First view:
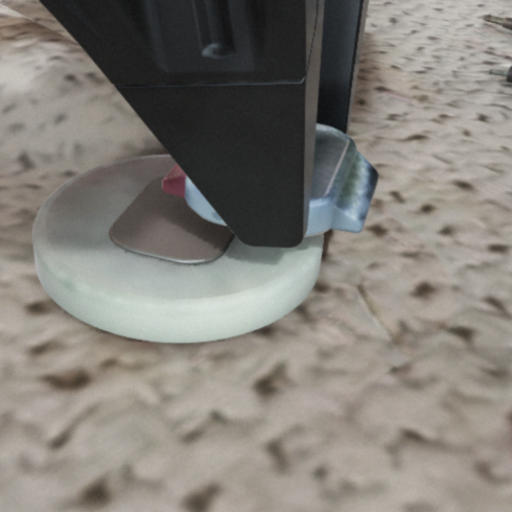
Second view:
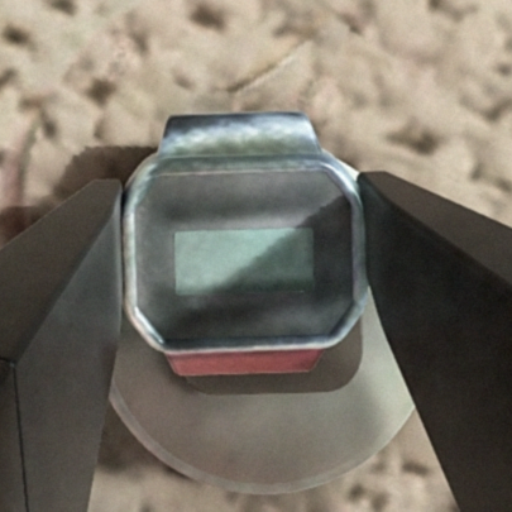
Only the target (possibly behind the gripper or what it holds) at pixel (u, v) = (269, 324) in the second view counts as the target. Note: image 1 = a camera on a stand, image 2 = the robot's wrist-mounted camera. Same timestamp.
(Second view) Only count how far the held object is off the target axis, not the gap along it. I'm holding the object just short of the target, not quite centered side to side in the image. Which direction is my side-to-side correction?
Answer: Rightward.
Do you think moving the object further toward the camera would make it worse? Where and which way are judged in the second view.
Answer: Yes
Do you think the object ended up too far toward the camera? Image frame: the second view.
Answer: Yes
